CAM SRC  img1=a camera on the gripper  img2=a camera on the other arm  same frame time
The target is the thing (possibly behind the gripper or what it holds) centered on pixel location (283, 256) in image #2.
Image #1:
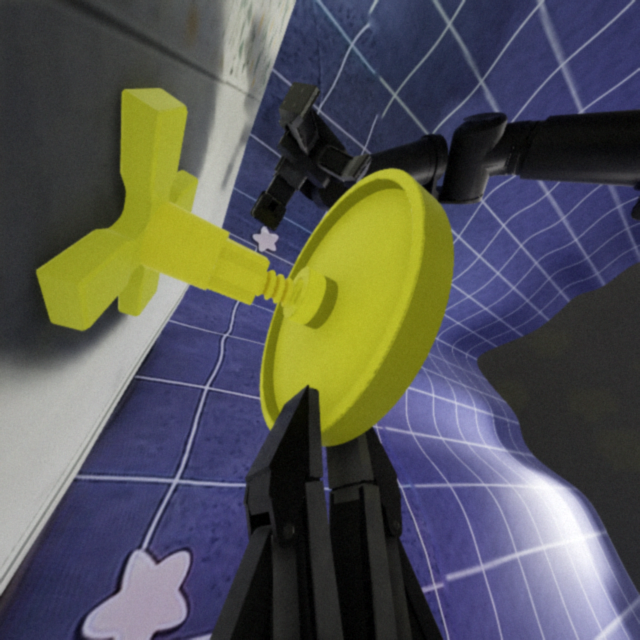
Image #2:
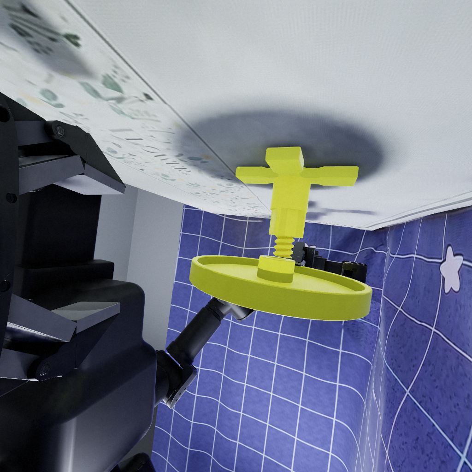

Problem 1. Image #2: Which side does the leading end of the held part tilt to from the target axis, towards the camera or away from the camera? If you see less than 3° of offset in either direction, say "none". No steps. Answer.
none
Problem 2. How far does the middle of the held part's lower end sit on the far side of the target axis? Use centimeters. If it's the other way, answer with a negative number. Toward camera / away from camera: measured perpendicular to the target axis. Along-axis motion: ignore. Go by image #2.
0.3
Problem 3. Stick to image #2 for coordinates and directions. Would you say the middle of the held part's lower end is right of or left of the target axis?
left
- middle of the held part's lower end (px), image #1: (295, 292)
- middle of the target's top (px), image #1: (287, 295)
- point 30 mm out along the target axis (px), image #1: (320, 309)
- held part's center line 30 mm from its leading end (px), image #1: (328, 307)
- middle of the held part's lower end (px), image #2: (277, 258)
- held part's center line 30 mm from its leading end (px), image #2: (273, 283)
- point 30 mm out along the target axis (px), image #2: (279, 282)
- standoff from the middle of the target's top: 0.3 cm
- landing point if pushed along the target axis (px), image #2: (277, 255)
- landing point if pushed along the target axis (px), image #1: (292, 290)
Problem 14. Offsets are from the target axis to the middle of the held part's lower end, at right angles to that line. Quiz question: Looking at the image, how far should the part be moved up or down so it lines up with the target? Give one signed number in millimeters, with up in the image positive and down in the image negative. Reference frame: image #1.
-4 mm
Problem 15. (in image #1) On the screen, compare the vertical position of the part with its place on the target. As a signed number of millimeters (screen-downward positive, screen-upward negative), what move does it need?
+4 mm
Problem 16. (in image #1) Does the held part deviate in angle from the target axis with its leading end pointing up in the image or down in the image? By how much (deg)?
down, 1°
